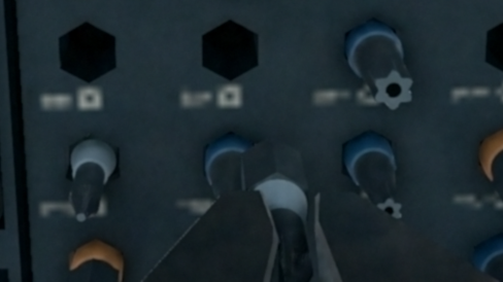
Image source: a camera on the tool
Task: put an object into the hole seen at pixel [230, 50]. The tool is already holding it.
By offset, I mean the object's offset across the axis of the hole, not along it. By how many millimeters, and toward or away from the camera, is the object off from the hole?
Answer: 7 mm away from the camera.

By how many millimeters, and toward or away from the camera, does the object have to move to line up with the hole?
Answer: 7 mm toward the camera.

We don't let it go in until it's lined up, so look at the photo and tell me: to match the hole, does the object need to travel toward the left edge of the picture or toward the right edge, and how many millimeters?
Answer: Toward the left edge, 3 mm

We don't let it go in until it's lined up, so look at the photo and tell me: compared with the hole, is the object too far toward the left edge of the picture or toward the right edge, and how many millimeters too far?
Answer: Toward the right edge, 3 mm
